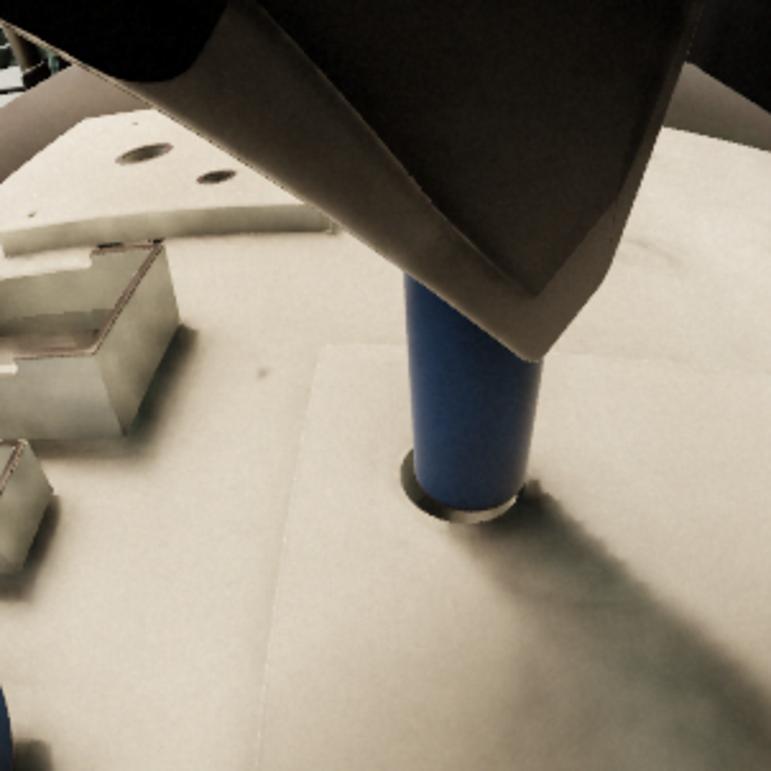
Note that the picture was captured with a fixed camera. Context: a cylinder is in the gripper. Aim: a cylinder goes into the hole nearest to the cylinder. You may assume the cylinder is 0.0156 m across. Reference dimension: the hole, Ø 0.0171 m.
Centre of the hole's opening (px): (460, 474)
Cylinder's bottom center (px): (470, 468)
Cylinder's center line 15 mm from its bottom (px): (474, 391)
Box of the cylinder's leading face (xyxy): [414, 426, 526, 514]
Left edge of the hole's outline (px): (401, 467)
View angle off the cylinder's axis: 38°
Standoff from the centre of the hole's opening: 2.7 mm
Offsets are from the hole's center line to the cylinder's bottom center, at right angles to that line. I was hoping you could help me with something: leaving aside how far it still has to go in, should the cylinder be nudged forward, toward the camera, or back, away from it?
back
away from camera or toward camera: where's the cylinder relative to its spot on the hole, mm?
toward camera, 0.9 mm
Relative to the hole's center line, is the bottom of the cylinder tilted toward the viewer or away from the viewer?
Away
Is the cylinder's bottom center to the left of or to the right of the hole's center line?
Right
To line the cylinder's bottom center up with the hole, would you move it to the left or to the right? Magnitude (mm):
1.2 mm left
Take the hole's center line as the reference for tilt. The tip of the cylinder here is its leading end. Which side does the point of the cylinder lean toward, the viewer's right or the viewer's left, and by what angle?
The viewer's right, 3°
